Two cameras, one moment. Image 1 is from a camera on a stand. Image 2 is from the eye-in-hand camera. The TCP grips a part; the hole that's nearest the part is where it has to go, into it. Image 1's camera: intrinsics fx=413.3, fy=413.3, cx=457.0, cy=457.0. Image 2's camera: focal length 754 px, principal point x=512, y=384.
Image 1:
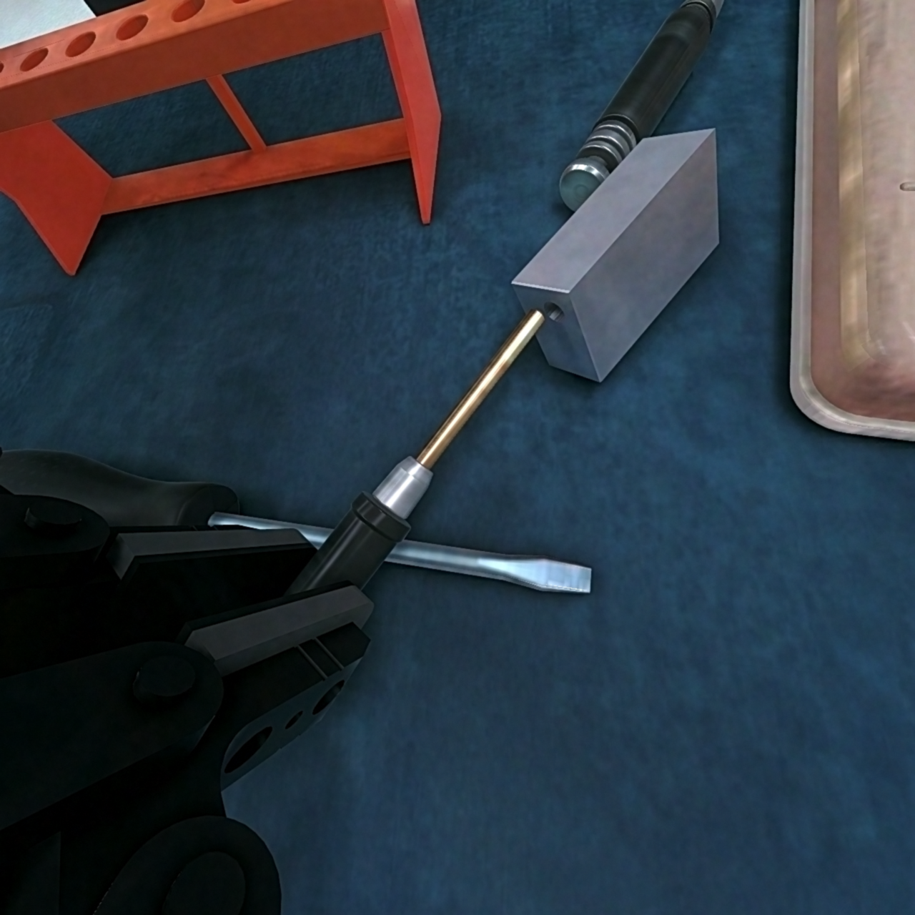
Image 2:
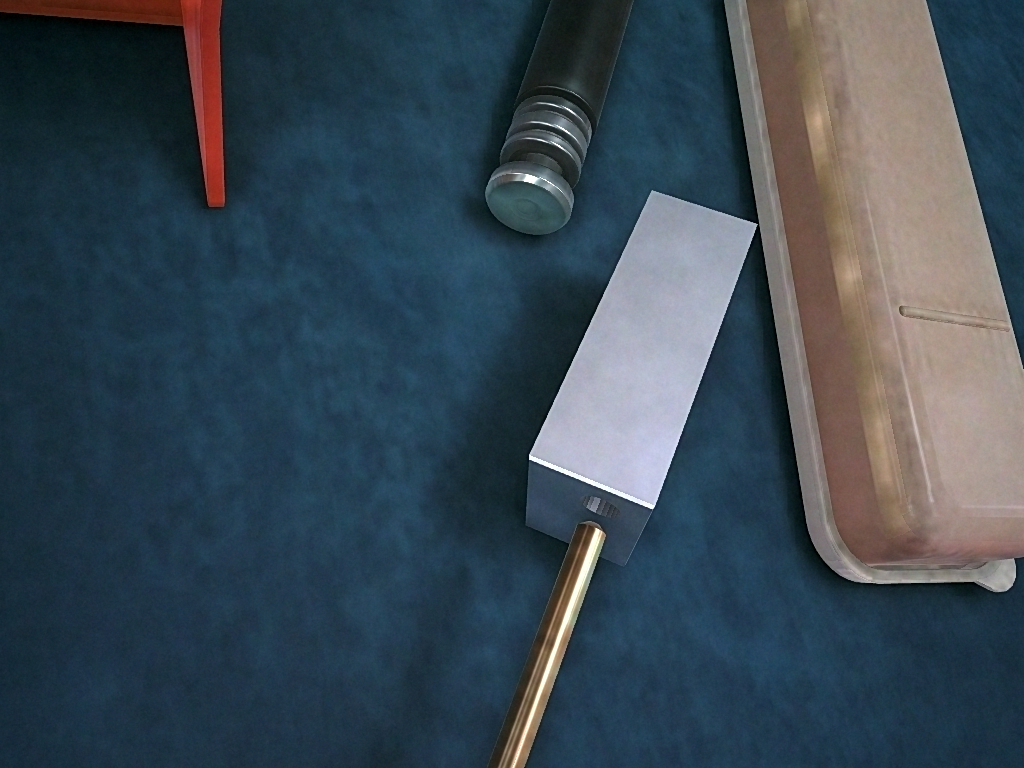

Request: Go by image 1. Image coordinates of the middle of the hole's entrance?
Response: x=554, y=312
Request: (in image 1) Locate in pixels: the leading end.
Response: x=539, y=312
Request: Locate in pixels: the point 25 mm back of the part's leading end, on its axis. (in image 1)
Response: x=474, y=397
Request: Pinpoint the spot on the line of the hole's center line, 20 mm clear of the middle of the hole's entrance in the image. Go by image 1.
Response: x=500, y=373
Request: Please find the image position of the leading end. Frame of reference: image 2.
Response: x=593, y=523
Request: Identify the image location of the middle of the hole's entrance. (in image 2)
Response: x=600, y=506
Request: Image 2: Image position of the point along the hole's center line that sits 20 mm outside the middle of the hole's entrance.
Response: x=547, y=639
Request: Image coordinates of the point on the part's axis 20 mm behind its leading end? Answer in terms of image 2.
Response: x=541, y=667
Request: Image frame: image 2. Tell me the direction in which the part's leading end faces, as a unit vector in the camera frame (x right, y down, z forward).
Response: [0.37, -0.84, 0.39]
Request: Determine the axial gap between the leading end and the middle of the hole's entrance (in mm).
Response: 3.9
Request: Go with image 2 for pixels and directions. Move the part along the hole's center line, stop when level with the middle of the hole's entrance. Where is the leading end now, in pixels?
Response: x=603, y=498
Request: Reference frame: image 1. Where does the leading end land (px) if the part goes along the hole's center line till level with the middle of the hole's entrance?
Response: x=550, y=300
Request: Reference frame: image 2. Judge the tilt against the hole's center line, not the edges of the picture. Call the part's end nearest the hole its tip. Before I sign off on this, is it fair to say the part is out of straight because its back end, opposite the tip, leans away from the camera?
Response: Yes
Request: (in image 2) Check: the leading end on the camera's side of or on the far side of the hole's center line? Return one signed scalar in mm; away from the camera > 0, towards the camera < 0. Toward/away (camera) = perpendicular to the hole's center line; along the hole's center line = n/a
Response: -3.5
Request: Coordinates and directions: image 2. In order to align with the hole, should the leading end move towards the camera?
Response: no
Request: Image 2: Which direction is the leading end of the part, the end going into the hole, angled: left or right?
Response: left
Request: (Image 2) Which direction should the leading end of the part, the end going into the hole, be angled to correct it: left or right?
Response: right
